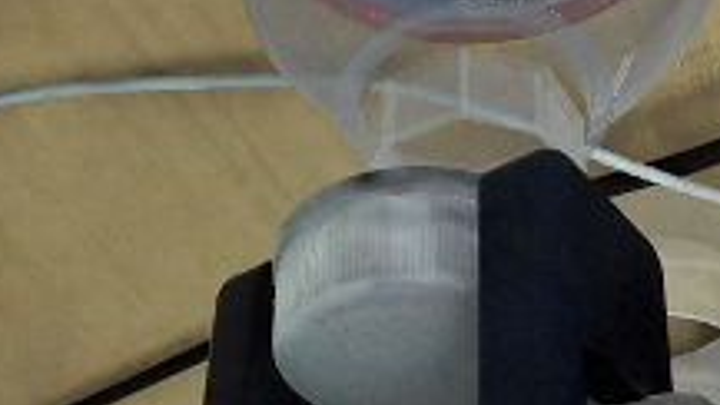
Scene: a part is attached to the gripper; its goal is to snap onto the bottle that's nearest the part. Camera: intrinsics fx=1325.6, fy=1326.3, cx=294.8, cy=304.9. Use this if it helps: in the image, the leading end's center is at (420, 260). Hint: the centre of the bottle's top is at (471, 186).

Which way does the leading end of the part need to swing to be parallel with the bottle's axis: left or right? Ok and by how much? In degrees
1 degree right

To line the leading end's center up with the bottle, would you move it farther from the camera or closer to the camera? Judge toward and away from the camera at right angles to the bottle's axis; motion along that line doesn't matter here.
Farther

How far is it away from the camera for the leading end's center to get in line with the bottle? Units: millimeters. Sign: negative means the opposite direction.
3.2

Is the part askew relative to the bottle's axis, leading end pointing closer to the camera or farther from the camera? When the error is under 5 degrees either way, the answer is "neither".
neither

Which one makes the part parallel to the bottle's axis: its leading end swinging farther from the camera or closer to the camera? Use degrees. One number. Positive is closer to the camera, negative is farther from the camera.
-1

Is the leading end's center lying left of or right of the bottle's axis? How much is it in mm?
5.1 mm left

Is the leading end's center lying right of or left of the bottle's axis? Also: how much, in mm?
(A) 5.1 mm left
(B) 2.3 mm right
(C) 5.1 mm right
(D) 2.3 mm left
A
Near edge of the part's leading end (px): (419, 164)
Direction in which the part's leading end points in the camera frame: [0.07, -0.82, 0.56]
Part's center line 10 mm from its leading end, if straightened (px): (417, 343)
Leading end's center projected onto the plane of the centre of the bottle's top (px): (423, 165)
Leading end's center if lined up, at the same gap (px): (471, 280)
